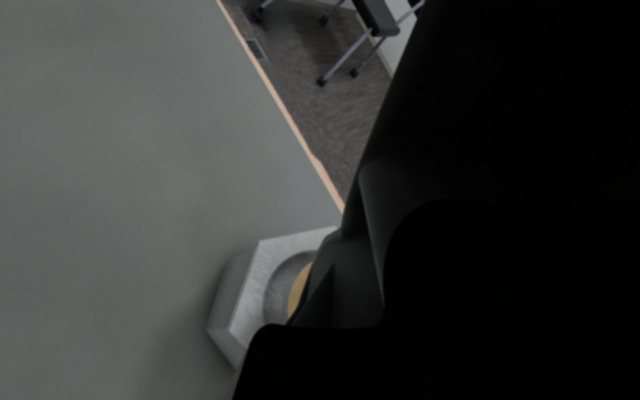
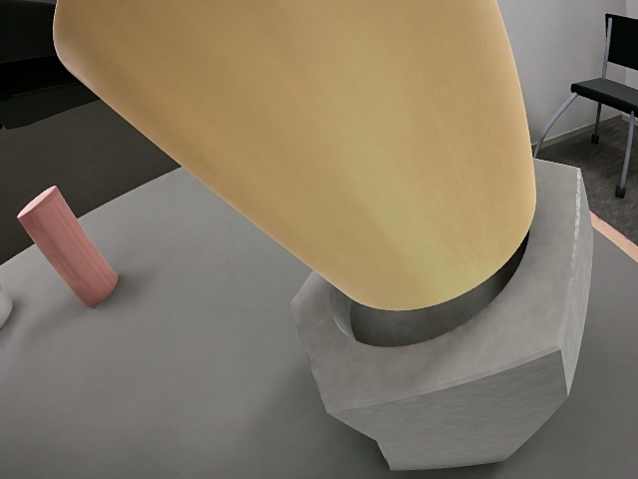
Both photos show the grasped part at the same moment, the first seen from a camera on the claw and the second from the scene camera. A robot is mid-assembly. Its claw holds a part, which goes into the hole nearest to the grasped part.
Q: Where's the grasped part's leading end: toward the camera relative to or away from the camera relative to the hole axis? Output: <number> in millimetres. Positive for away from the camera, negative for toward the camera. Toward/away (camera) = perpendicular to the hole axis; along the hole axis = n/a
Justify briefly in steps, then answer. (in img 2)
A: Img 2: leading end at (426, 216), hole at (419, 246)
Img 1: leading end at (335, 305), hole at (316, 303)
Let g be the gap along the axis, d the offset away from img 2's camera, and s the offset to the right in img 2
s ≈ 6.1 mm
In img 2 it looks 5.2 mm out along the axis: 0.81 g + 0.58 d - 0.02 s = 5.2
In img 1 it looks 1.7 mm across the axis (down is positive): -0.89 d - 0.46 s = 1.7
Solving: g = 10.2 mm, d = -5.1 mm
So: -5.1
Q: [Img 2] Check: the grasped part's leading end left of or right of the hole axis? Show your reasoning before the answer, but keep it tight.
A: Leading end at (426, 216), hole at (419, 246)
Gap along the axis ≈ 10.2 mm
Pushed straight in, it lands at (443, 243)
Its miss has a component of 21.7 px right
Scale that way ≈ 3.54 px/mm
Offset = 21.7 / 3.54 = 6.1 mm
So: Right
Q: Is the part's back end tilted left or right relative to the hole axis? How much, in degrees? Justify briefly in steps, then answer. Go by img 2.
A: Leading end at (426, 216)
50 mm back along its center line: (313, 40)
If it were straight, that would be at (304, 47)
The difference has a component of 10.4 px right
At about 4.85 px/mm, that's 10.4 / 4.85 = 2.1 mm
Its back end leans asin(2.1 / 50) = 2° that way, so its leading end points left
So: Right, 2 degrees
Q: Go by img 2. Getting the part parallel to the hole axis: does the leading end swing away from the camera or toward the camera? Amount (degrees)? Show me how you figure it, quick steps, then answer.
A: If it were straight, the part would be seen about 58° from end-on
It's seen about 53° from end-on
Its back end leans 58 - 53 = 5° toward the camera, so its leading end points away from the camera
So: Toward, 5 degrees
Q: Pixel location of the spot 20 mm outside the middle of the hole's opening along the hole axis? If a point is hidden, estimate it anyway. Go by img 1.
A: (327, 303)
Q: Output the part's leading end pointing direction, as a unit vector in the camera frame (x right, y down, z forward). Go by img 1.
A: [-0.38, 0.28, 0.88]
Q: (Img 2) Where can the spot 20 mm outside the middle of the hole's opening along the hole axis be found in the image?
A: (383, 194)
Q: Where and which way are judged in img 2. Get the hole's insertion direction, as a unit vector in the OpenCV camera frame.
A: [0.61, 0.68, 0.40]
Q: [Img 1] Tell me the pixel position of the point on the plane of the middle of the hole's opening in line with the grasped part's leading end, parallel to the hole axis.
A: (329, 306)
